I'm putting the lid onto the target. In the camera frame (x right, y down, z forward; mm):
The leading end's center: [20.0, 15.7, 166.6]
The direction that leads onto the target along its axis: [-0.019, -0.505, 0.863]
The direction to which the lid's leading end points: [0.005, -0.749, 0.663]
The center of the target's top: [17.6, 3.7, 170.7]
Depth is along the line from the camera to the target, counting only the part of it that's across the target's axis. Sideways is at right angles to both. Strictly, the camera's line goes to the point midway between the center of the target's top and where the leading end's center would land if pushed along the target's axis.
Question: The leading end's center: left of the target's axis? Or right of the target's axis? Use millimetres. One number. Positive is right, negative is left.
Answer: 0.4
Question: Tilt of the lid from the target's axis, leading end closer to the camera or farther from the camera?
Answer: closer
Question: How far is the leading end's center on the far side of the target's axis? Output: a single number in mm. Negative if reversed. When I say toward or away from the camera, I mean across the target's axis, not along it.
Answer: 8.6
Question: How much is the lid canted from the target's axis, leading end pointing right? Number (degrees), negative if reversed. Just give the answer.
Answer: 5.3
